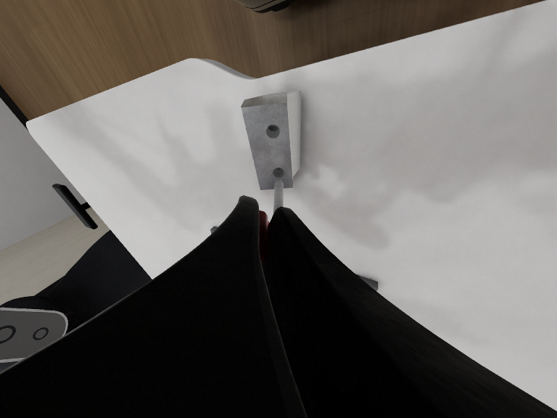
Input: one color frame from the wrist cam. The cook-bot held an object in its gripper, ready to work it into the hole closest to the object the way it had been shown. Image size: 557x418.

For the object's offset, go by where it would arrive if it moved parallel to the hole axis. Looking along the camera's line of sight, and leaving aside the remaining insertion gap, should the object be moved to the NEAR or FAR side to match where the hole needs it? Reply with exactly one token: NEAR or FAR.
NEAR

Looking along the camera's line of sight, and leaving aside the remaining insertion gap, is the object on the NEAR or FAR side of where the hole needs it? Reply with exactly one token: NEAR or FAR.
FAR

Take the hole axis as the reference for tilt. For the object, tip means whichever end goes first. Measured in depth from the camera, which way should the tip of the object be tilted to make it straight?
Away from the camera

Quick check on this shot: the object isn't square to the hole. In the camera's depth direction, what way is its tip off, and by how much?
Toward the camera, 5°

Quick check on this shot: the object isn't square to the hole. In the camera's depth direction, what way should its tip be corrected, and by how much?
Away from the camera, 5°
